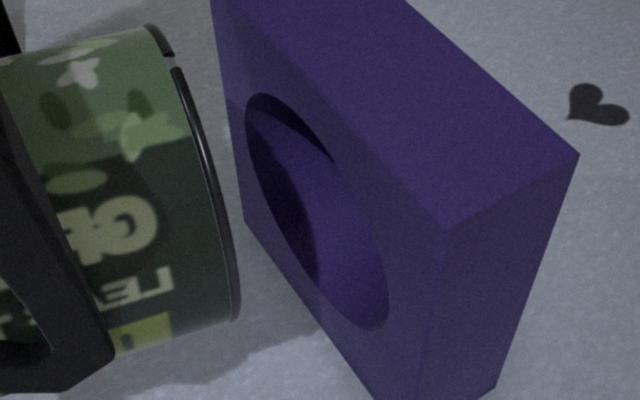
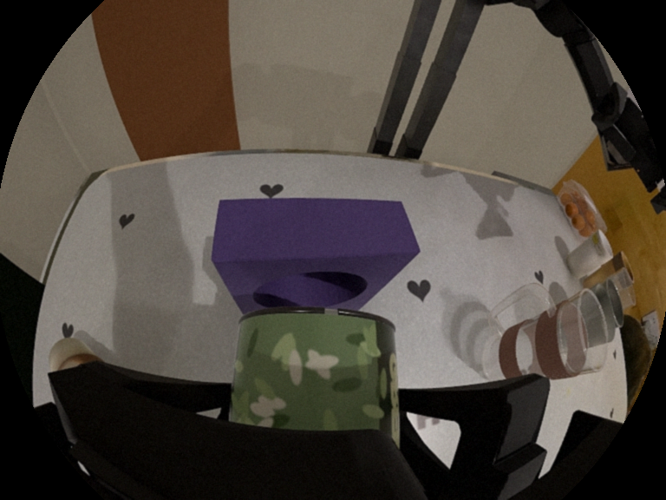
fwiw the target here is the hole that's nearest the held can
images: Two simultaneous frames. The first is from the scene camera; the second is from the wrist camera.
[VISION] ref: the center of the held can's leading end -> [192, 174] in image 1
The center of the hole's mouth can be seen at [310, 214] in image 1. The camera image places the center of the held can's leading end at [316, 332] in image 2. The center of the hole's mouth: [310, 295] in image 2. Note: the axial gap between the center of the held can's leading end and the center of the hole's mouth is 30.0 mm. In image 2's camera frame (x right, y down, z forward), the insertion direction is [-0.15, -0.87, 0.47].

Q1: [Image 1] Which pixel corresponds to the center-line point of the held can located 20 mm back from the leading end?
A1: [109, 196]
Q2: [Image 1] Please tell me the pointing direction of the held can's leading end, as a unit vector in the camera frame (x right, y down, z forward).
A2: [0.92, -0.27, 0.27]
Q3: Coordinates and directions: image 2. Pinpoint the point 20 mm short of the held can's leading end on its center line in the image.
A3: [315, 373]
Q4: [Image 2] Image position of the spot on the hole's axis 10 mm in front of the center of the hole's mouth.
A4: [312, 309]
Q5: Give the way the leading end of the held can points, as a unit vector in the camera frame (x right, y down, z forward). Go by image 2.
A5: [0.01, -0.83, 0.56]
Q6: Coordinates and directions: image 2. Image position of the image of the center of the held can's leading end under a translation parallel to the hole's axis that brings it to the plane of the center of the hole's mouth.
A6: [309, 275]
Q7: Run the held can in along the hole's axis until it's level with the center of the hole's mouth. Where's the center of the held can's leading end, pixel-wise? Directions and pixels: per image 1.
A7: [298, 124]
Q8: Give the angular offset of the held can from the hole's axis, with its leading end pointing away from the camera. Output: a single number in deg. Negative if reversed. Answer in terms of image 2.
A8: 5
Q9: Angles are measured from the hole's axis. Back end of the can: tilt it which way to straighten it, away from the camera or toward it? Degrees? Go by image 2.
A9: Away from the camera, 5°
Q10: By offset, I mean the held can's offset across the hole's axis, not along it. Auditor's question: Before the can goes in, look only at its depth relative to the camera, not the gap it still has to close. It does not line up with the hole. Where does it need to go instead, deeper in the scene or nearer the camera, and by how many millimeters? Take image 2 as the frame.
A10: Deeper in the scene, 33 mm
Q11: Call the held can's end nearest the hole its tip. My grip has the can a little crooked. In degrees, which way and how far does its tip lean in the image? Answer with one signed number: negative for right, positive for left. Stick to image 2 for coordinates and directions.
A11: -9°
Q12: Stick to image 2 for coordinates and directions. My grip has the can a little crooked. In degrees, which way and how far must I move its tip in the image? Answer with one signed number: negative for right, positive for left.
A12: 9°
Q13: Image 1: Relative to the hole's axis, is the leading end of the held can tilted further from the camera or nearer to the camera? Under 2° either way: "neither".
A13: nearer
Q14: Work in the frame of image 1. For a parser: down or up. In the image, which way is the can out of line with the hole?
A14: up
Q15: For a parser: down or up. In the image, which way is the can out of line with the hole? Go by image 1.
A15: up
